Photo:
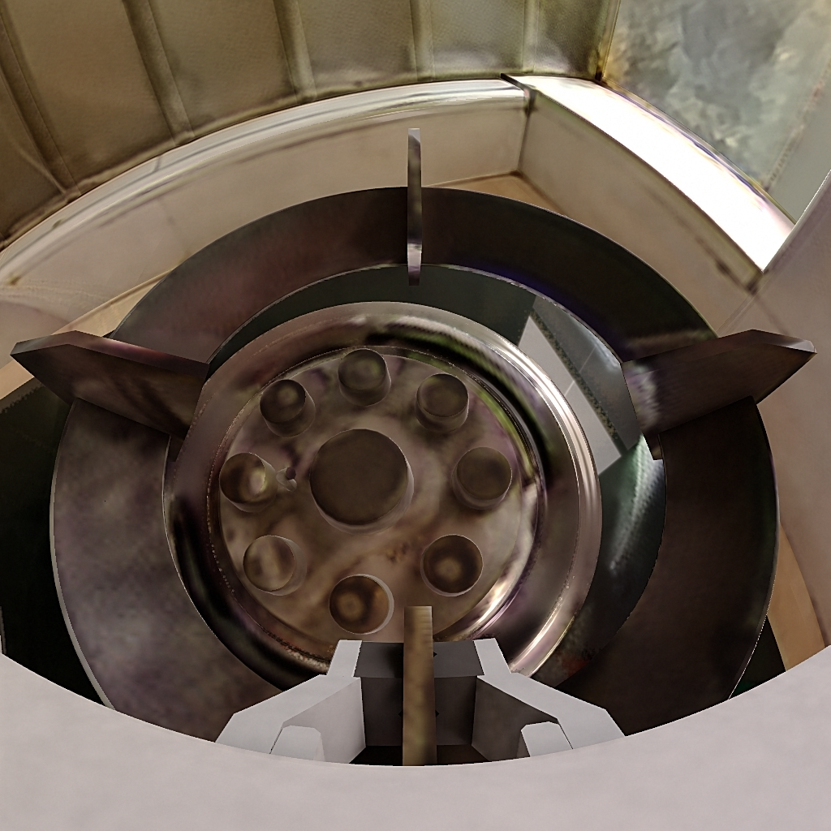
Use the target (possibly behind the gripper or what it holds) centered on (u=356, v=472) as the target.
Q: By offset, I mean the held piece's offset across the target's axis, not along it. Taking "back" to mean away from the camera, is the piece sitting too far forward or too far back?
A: too far forward
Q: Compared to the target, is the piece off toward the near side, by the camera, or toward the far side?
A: Toward the near side, 5.9 mm.
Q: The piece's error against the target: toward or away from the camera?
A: Toward
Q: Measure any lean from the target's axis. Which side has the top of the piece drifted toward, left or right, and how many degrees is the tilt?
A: Right, 2°
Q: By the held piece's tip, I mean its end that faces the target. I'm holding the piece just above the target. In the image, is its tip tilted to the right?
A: No
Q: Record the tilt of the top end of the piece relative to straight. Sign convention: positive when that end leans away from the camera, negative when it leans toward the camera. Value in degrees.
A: 6°
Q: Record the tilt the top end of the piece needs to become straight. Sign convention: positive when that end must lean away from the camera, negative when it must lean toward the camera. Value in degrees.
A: -6°
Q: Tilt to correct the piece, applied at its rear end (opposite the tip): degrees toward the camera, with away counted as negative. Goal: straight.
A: 6°
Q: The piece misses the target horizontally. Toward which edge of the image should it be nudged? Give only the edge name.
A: left
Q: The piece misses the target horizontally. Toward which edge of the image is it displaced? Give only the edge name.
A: right
